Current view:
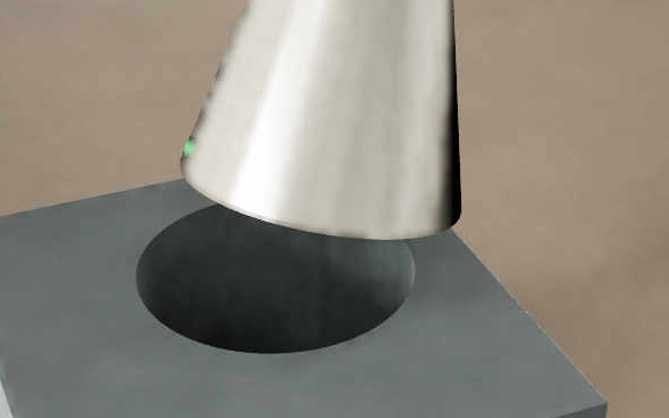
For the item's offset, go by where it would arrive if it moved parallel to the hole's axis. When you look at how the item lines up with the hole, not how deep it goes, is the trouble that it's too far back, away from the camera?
No
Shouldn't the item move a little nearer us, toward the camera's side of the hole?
No
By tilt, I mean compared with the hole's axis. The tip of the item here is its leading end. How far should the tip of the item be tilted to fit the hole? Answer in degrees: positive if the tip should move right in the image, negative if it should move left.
+10.7°
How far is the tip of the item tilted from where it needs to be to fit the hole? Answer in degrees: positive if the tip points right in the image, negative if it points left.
-10.7°
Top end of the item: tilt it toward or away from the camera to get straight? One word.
toward
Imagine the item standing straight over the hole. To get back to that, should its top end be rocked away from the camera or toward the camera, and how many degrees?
Toward the camera, 13.3 degrees.
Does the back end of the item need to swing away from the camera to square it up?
No
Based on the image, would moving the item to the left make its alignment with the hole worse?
No
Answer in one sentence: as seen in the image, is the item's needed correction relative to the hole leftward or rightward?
Its needed correction is leftward.
